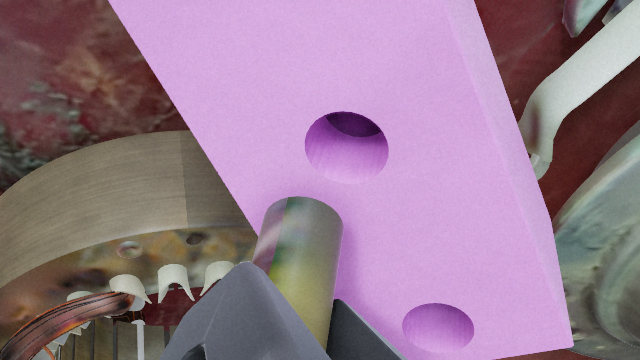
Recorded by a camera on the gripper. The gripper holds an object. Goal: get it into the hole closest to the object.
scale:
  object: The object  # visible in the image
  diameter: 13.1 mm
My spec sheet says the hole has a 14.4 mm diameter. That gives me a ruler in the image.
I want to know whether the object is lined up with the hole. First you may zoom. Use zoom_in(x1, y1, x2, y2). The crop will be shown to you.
zoom_in(150, 70, 430, 350)
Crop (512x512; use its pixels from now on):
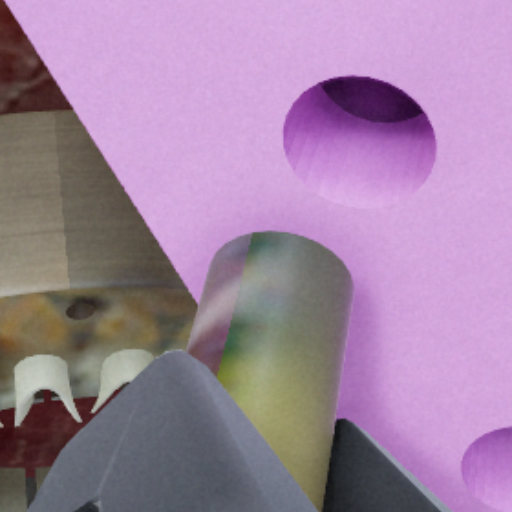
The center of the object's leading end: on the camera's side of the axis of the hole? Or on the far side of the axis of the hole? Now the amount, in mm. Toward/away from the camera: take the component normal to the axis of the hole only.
8.6 mm to the far side
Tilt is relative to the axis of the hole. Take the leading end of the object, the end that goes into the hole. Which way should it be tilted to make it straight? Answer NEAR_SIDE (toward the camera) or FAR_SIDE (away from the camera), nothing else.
FAR_SIDE
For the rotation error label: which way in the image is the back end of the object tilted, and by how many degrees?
Right, 4°
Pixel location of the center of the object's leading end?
(281, 281)
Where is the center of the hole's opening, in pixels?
(358, 144)
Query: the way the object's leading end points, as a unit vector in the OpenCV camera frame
[0.14, -0.69, 0.71]
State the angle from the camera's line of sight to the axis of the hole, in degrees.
33
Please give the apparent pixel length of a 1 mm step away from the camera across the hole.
9.0
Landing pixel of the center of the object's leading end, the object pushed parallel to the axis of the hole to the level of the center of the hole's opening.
(306, 205)
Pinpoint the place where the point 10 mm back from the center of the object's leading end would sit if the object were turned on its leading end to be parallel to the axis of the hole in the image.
(257, 357)
